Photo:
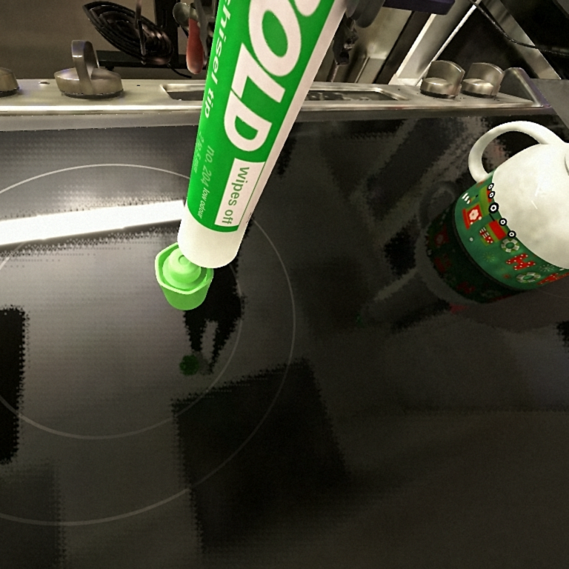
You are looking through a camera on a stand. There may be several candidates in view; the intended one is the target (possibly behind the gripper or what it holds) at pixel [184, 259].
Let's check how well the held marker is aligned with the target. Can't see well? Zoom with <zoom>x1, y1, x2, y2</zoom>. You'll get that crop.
<zoom>130, 170, 270, 310</zoom>
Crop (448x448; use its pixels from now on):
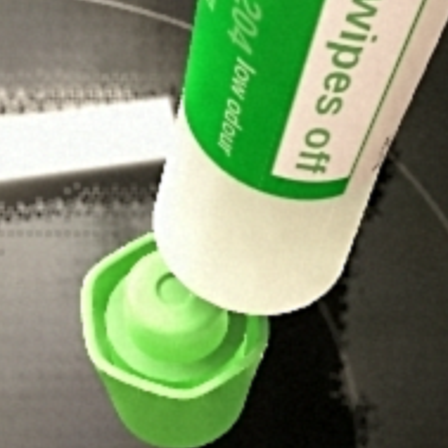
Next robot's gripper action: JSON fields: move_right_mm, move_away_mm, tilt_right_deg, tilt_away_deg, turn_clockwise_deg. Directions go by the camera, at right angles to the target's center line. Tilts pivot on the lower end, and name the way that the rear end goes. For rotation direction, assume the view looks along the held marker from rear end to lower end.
{"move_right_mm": -7.2, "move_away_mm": -5.3, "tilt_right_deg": -6, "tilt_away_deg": -3, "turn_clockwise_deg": 0}
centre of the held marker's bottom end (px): (253, 231)
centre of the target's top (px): (175, 288)
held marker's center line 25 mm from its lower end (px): (305, 63)
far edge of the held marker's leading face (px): (253, 153)
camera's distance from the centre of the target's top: 10.4 cm
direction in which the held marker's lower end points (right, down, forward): [-0.36, 0.42, 0.83]
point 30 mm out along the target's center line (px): (167, 104)
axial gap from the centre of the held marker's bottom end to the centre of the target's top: 0.29 cm
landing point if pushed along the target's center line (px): (251, 245)
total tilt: 7°
